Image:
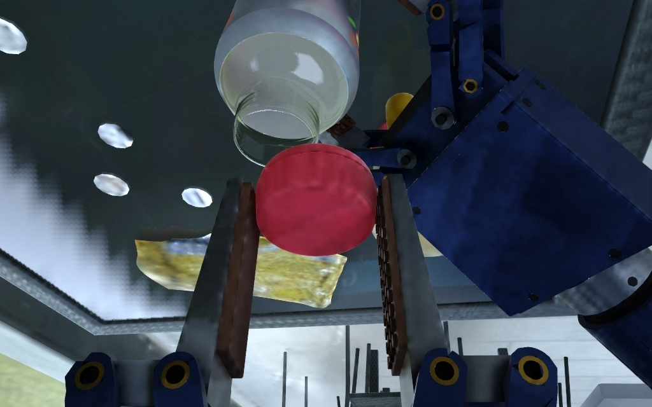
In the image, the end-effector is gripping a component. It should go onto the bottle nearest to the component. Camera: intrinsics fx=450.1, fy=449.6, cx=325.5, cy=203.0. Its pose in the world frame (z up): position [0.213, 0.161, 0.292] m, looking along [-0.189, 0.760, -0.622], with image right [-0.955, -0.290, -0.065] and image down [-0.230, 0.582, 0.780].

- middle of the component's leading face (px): (316, 182)
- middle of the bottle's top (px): (274, 141)
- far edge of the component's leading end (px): (309, 217)
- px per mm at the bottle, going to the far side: 2.0
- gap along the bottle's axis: 18.5 mm
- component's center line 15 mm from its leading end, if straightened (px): (313, 218)
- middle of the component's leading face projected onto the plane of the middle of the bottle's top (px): (320, 144)
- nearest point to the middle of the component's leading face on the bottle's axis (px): (266, 179)
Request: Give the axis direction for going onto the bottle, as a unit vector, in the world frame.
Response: [0.00, 0.00, -1.00]
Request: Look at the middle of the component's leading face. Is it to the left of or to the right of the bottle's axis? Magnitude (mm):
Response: right, 16.7 mm
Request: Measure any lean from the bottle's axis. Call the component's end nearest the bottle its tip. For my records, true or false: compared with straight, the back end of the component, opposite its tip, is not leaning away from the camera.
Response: True
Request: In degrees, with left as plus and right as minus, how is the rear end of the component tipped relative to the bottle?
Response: -3.3°
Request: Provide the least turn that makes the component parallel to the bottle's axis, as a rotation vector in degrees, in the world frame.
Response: [-3, 3, 0]
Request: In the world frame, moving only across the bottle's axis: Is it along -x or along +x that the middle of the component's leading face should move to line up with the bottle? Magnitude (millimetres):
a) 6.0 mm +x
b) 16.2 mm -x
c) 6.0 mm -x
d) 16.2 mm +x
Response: d
